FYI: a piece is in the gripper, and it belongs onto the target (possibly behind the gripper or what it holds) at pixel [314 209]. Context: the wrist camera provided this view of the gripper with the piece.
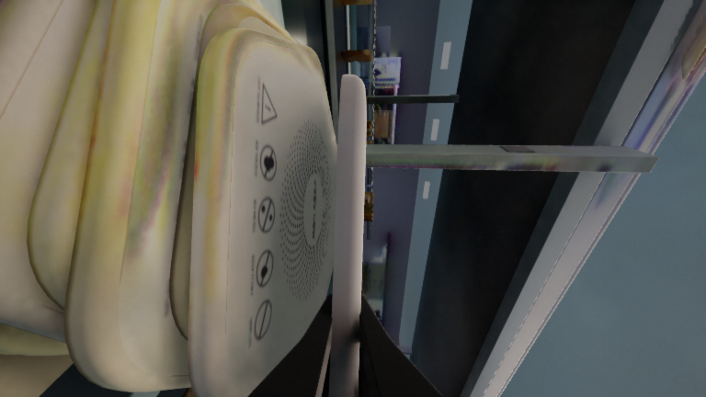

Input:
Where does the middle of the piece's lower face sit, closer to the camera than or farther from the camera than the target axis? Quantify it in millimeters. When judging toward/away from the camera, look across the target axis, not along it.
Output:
Can't tell exactly from this view: probably between 3.0 mm farther and 16.0 mm farther. I'd look again from closer, or from another side.
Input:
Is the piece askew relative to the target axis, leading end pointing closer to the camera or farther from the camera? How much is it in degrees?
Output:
Closer, 7.5 deg
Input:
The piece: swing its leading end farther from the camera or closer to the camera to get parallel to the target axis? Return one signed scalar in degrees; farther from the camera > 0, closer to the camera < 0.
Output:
7.5
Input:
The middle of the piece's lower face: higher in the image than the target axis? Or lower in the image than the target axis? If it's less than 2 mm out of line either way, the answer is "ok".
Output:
Lower
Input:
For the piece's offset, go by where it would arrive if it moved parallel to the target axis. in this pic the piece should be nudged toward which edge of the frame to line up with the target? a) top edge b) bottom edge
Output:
a
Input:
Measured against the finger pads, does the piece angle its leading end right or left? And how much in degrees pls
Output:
Left, 89.8 deg
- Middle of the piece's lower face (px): (340, 232)
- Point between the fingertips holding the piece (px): (345, 305)
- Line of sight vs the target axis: 74.9 deg
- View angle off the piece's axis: 89.0 deg
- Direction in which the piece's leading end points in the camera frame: [-1.00, -0.03, -0.03]
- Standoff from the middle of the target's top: 22.3 mm
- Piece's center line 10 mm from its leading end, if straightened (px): (352, 232)
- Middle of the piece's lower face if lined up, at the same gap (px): (340, 210)
